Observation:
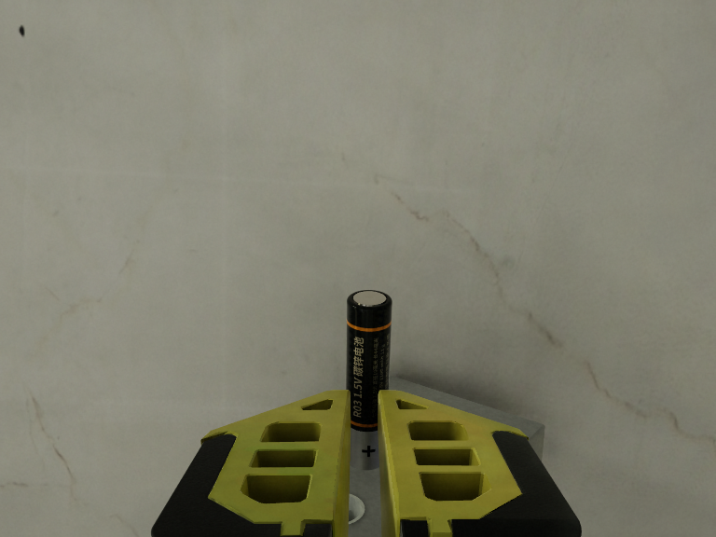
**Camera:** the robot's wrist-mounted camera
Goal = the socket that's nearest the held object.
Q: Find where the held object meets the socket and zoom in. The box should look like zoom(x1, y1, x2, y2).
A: zoom(210, 267, 480, 537)
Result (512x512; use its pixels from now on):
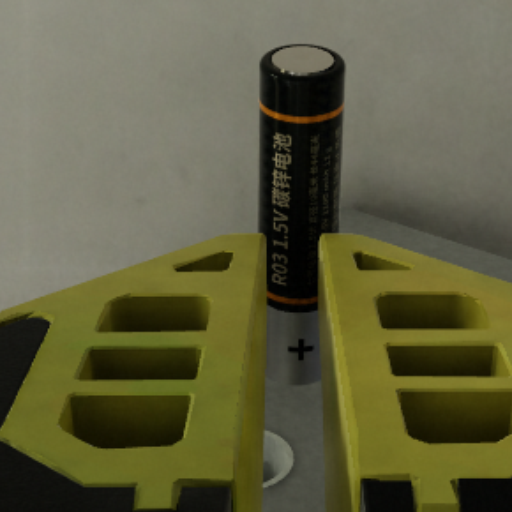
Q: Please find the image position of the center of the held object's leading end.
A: (295, 370)
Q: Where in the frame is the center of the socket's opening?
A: (240, 457)
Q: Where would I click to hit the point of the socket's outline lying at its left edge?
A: (194, 457)
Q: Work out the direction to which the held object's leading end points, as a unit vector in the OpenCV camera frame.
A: [-0.02, 0.92, 0.40]
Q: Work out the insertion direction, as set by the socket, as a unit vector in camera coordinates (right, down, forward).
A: [-0.01, 0.95, 0.32]
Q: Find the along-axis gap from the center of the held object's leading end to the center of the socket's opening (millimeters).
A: 15.7 mm
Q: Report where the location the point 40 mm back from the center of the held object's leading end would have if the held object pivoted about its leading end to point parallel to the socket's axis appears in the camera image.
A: (299, 82)
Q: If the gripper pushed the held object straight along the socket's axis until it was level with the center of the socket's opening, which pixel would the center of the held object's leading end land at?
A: (293, 473)
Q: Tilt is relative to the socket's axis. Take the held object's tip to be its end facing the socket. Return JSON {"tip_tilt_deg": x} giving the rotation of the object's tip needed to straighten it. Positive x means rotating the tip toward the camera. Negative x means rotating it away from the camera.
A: {"tip_tilt_deg": 5}
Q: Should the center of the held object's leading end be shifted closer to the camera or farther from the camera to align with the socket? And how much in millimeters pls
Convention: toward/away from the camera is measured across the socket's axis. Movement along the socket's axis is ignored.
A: Farther, 3.3 mm
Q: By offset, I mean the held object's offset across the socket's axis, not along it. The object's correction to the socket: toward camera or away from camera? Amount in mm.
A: Away from camera, 3.3 mm.
